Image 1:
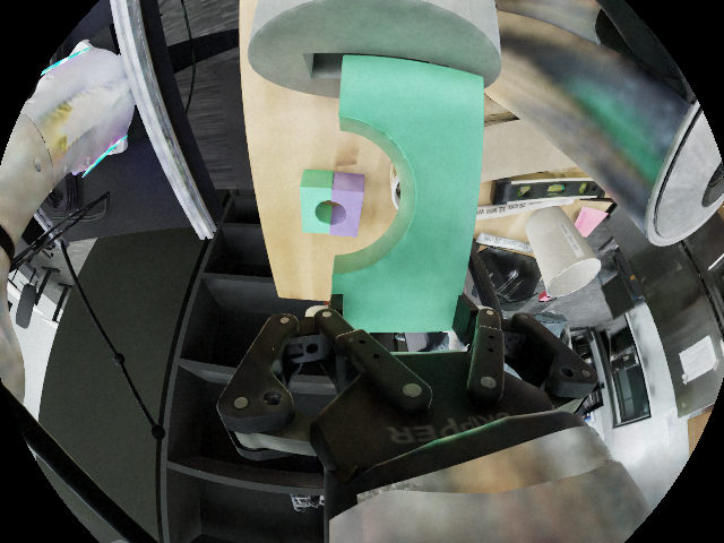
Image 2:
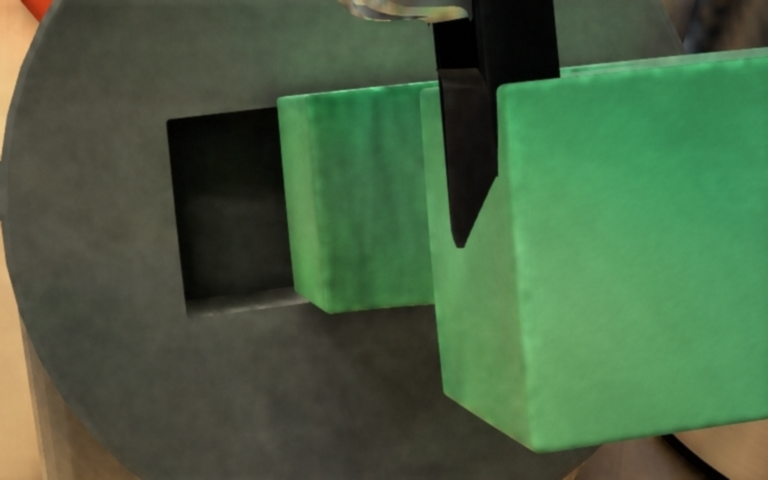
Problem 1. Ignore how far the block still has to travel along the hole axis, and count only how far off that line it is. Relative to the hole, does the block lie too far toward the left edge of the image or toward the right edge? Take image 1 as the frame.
It lies too far toward the right edge.
